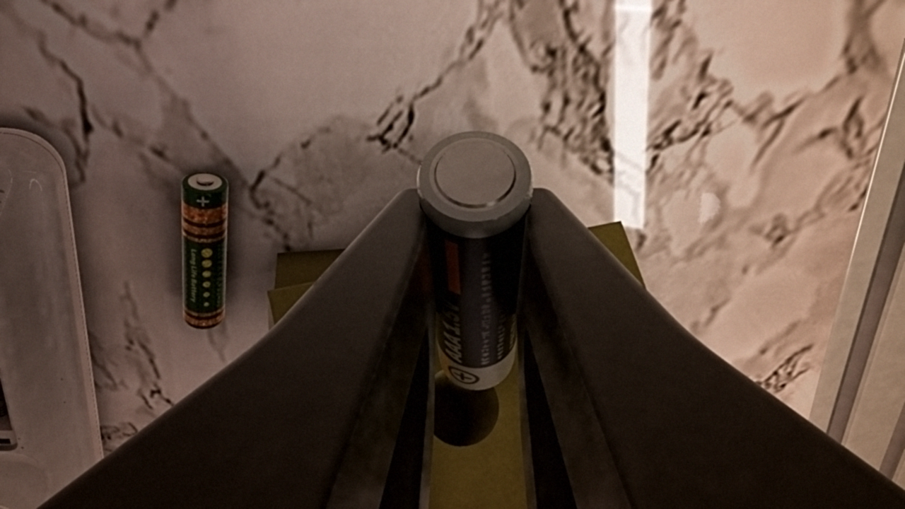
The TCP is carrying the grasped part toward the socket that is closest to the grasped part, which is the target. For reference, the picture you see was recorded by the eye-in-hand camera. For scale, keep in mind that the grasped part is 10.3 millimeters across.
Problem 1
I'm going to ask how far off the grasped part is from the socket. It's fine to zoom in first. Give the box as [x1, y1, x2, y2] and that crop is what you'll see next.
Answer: [340, 170, 670, 500]
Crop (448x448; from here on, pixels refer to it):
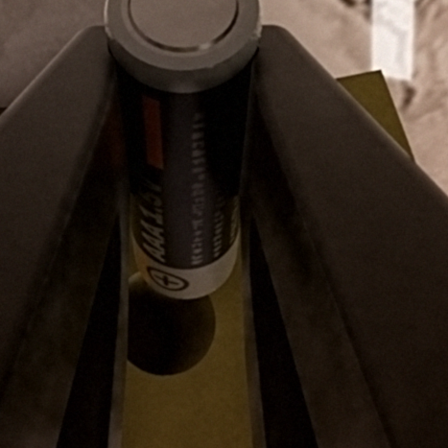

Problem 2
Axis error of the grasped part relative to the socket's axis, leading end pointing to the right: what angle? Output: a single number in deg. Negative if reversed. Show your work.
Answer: Leading end at [185, 255]
30 mm back along its center line: [183, 103]
If it were straight, that would be at [289, 167]
The difference has a component of 97.6 px to the left
At about 12.9 px/mm, that's 97.6 / 12.9 = 7.6 mm
Its rear end leans asin(7.6 / 30) = 15° that way, so its leading end points to the right
So: +15

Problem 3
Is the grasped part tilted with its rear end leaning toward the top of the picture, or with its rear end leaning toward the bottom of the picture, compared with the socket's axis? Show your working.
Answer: Leading end at [185, 255]
30 mm back along its center line: [183, 103]
If it were straight, that would be at [289, 167]
The difference has a component of 63.4 px toward the top of the picture
At about 12.67 px/mm, that's 63.4 / 12.67 = 5.0 mm
Its rear end leans asin(5.0 / 30) = 10° that way, so its leading end points toward the bottom of the picture
So: up

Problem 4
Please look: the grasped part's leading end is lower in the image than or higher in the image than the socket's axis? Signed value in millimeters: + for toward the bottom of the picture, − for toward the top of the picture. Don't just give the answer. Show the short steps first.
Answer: Leading end at [185, 255], socket at [163, 320]
Gap along the axis ≈ 22.6 mm
Pushed straight in, it lands at [138, 294]
Its miss has a component of 24.6 px toward the top of the picture
Scale that way ≈ 8.2 px/mm
Offset = 24.6 / 8.2 = 3.0 mm
So: -3.0
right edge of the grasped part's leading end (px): [235, 252]
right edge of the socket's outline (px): [215, 321]
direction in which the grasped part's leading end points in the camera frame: [0.03, 0.51, 0.86]
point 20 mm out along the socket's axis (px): [208, 290]
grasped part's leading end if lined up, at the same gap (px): [215, 285]
